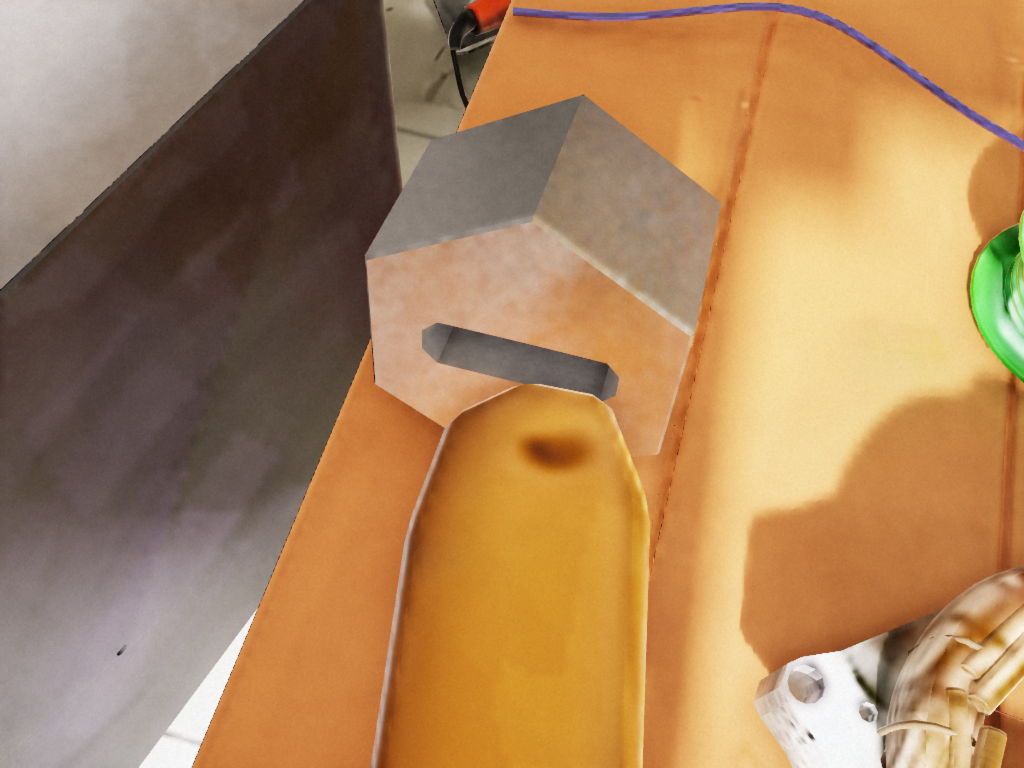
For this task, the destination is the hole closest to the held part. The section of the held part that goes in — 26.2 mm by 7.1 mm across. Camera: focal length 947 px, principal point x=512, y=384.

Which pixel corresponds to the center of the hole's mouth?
x=518, y=362
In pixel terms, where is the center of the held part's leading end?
x=546, y=392
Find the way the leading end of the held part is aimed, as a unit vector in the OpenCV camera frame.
[0.11, -0.74, 0.66]
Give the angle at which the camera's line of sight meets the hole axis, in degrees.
49
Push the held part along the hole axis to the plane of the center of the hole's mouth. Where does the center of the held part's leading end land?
x=559, y=355
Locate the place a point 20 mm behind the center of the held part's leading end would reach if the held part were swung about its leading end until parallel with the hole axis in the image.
x=504, y=521
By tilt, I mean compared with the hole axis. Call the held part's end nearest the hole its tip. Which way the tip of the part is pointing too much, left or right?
It points too much to the left.
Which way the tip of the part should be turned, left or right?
It should be turned to the right.
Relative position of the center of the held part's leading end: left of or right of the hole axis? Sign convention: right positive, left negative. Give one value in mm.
+4.8
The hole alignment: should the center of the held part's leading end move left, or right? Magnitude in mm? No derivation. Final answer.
4.8 mm left
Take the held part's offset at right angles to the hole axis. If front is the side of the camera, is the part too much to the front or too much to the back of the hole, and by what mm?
Too much to the front, 4.0 mm.
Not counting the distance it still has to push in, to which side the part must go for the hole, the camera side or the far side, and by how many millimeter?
To the far side, 4.0 mm.
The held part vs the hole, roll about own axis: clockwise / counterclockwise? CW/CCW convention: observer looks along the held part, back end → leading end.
counterclockwise
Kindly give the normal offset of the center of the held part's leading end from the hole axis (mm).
6.2
